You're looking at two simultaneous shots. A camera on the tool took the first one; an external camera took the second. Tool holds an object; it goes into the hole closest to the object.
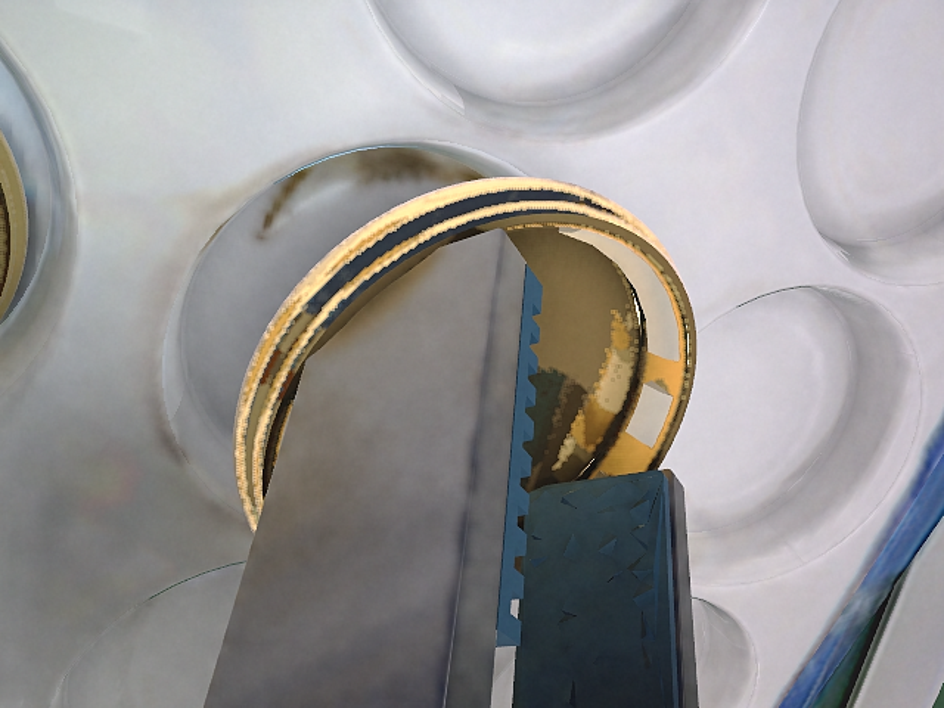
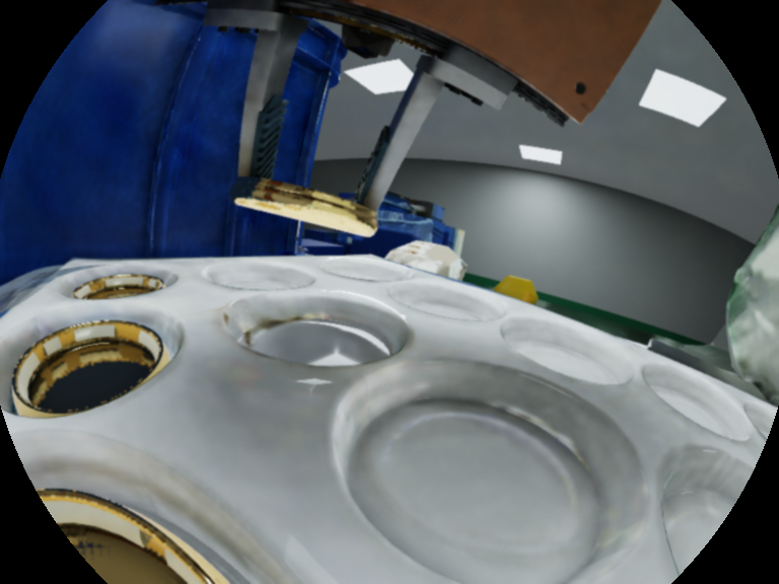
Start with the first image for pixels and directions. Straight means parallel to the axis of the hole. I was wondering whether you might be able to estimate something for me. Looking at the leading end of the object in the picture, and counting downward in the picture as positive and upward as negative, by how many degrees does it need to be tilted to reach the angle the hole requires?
+6°

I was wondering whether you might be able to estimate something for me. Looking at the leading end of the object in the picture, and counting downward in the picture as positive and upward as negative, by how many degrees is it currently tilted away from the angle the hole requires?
-6°

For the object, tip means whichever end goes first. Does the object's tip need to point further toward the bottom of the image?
Yes

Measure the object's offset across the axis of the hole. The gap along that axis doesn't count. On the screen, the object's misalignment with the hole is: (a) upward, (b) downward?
(a) upward

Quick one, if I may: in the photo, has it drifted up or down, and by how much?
Up, 14.5 mm

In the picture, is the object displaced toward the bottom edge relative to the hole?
No

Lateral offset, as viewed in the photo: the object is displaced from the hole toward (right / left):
Left

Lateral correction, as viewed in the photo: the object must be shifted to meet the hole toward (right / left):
Right

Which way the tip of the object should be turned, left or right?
It should be turned to the right.
